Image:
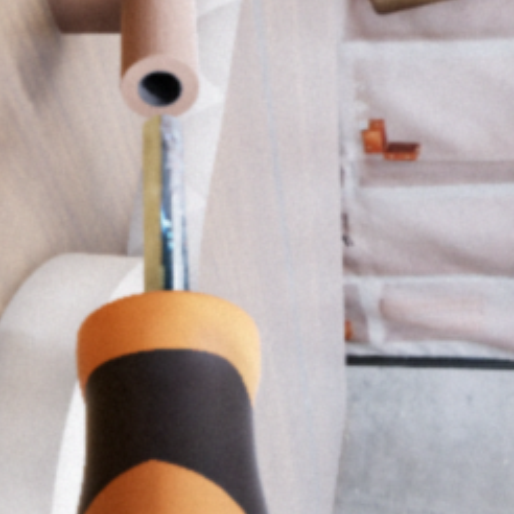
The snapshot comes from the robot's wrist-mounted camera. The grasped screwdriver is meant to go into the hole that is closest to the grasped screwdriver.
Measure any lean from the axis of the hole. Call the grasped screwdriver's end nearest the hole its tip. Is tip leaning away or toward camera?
toward
